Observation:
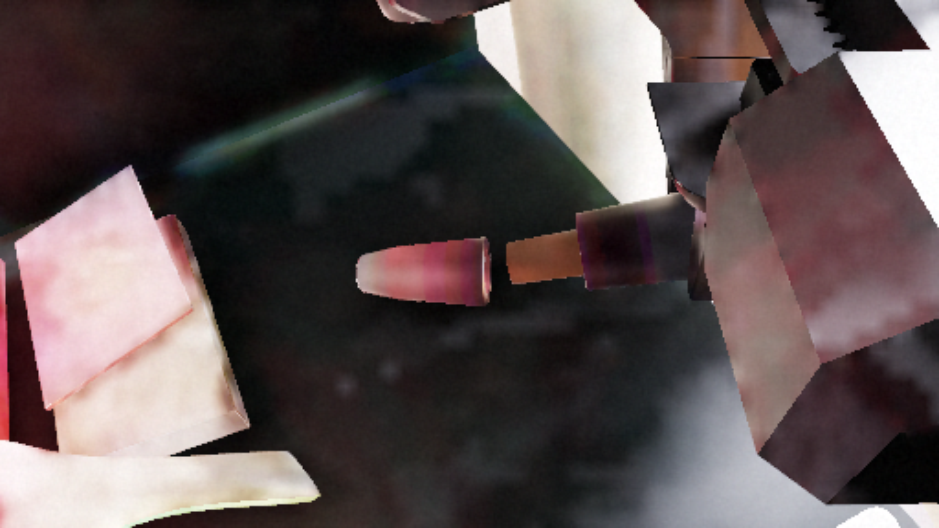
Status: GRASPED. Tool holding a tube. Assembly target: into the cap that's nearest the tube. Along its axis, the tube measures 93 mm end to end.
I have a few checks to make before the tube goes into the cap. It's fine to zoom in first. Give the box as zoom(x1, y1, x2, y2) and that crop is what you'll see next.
zoom(410, 130, 660, 380)
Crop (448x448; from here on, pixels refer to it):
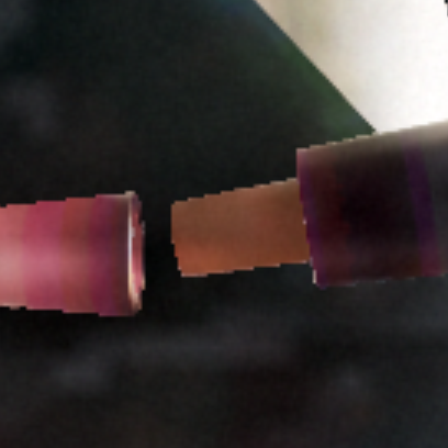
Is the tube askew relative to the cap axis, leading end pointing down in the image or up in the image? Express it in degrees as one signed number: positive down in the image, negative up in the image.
9
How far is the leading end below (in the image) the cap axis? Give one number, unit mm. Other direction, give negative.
-2.1
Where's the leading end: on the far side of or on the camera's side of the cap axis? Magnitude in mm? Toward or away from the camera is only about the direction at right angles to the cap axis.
Can't tell exactly from this view: somewhere between 7.0 mm to the camera's side and 9.0 mm to the far side. A closer look or another angle would help.
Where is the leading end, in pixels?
(176, 239)
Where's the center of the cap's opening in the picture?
(136, 254)
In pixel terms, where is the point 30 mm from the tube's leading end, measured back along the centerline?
(380, 206)
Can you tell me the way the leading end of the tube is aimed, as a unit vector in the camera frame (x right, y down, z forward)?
[-0.97, 0.16, 0.17]
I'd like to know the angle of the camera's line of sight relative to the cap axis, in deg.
82°
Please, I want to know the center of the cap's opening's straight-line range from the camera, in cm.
19.5 cm
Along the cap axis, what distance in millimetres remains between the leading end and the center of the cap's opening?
6.2 mm
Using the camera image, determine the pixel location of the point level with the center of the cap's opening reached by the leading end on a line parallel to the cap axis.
(135, 240)
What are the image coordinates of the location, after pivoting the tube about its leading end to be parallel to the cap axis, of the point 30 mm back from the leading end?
(382, 237)
